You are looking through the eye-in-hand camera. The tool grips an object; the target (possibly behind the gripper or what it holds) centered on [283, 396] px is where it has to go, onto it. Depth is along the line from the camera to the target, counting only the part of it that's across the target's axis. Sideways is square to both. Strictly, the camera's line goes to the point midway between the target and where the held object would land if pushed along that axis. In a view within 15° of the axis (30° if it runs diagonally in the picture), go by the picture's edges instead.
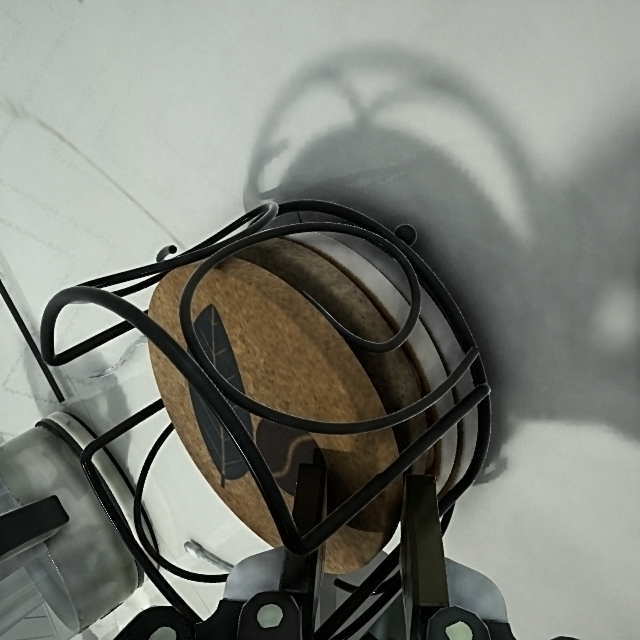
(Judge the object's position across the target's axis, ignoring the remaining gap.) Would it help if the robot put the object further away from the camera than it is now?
Yes
